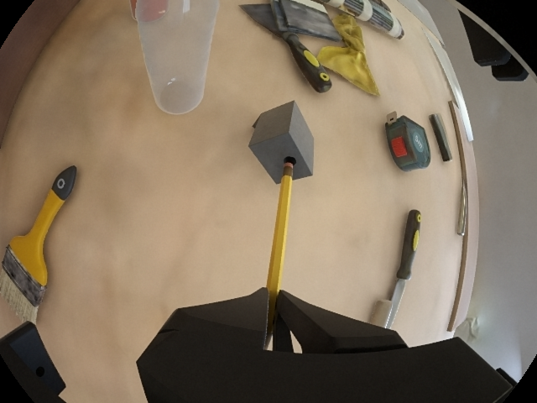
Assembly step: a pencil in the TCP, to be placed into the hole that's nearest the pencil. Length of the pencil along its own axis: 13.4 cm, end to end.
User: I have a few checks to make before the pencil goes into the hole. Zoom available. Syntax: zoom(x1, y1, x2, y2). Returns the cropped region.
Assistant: zoom(250, 110, 350, 210)
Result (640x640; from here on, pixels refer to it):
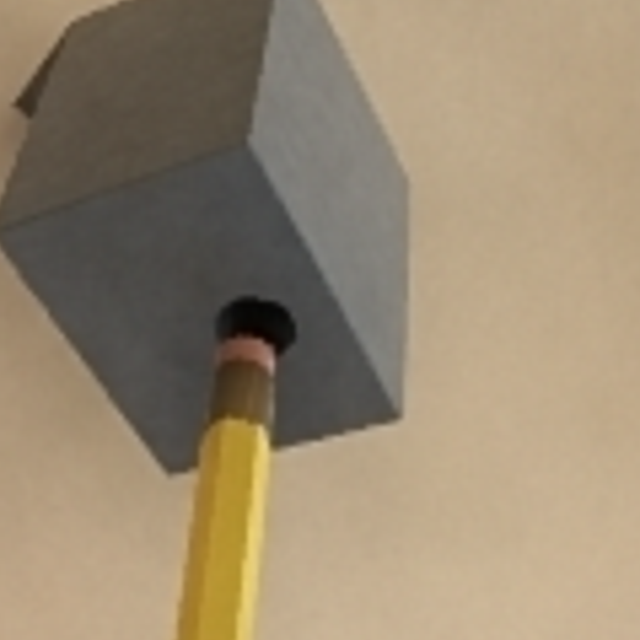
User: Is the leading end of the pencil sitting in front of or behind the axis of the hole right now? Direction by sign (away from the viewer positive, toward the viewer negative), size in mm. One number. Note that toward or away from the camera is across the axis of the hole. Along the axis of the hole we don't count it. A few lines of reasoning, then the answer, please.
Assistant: Leading end at (246, 355), hole at (255, 329)
Gap along the axis ≈ 7.1 mm
Pushed straight in, it lands at (252, 317)
Its miss has a component of 11.5 px toward the viewer
Scale that way ≈ 5.9 px/mm
Offset = 11.5 / 5.9 = 1.9 mm
Final answer: -1.9
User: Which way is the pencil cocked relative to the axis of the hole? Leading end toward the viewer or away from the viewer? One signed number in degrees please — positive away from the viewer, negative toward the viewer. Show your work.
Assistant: Leading end at (246, 355)
30 mm back along its center line: (223, 549)
If it were straight, that would be at (215, 545)
The difference has a component of 3.1 px away from the viewer
At about 5.83 px/mm, that's 3.1 / 5.83 = 0.5 mm
Its back end leans asin(0.5 / 30) = 1° that way, so its leading end points toward the viewer
Final answer: -1
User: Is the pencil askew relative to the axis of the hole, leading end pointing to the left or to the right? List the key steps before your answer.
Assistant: Leading end at (246, 355)
30 mm back along its center line: (223, 549)
If it were straight, that would be at (215, 545)
The difference has a component of 8.8 px to the right
At about 9.32 px/mm, that's 8.8 / 9.32 = 0.9 mm
Its back end leans asin(0.9 / 30) = 2° that way, so its leading end points to the left
Final answer: Left
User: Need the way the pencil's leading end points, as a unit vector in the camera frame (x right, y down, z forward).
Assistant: [0.14, -0.80, 0.58]
